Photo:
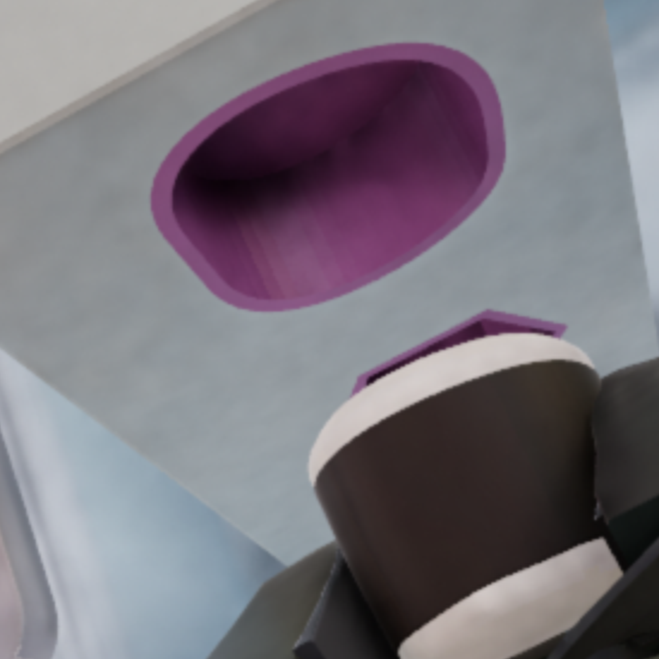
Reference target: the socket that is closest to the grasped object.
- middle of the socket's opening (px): (334, 188)
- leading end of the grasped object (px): (436, 402)
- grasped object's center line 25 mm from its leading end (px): (526, 592)
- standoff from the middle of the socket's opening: 30.3 mm
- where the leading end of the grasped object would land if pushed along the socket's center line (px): (337, 196)
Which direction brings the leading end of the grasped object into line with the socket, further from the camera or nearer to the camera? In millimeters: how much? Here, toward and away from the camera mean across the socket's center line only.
nearer, 1.9 mm
